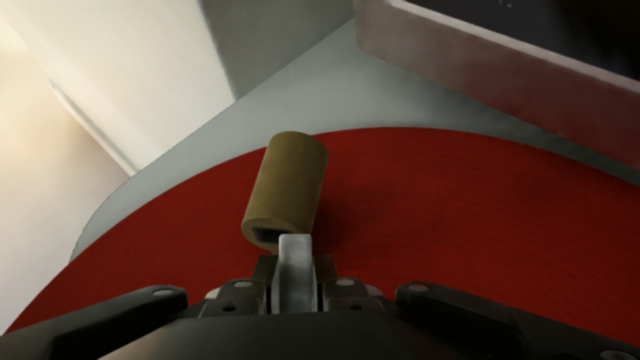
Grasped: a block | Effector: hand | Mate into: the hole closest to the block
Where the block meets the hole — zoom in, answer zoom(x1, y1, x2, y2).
zoom(180, 150, 350, 320)
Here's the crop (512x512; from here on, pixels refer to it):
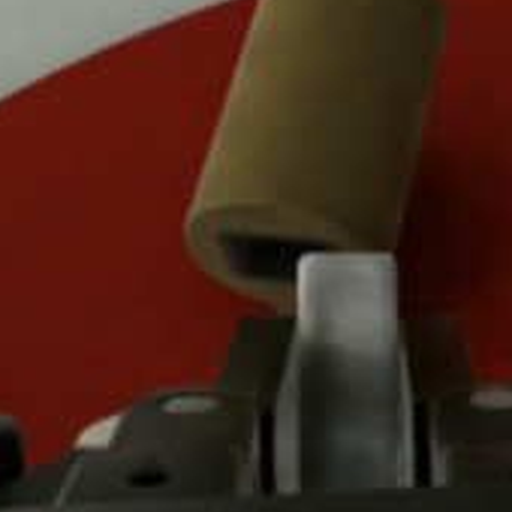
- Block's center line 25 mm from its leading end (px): (347, 462)
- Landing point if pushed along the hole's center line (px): (353, 239)
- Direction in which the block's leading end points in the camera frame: [-0.03, -0.87, 0.49]
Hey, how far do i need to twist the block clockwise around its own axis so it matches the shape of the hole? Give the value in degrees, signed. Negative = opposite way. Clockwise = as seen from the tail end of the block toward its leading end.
-11
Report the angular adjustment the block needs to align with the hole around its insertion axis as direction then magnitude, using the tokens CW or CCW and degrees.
CCW 11
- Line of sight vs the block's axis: 67 deg
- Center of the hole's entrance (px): (284, 260)
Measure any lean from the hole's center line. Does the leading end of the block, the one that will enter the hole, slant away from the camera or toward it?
toward
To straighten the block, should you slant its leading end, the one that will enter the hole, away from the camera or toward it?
away
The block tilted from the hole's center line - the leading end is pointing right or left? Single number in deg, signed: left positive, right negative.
13
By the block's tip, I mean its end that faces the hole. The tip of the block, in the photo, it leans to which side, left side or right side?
left
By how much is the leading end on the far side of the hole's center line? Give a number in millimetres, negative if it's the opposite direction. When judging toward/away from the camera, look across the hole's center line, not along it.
-10.0
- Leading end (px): (347, 262)
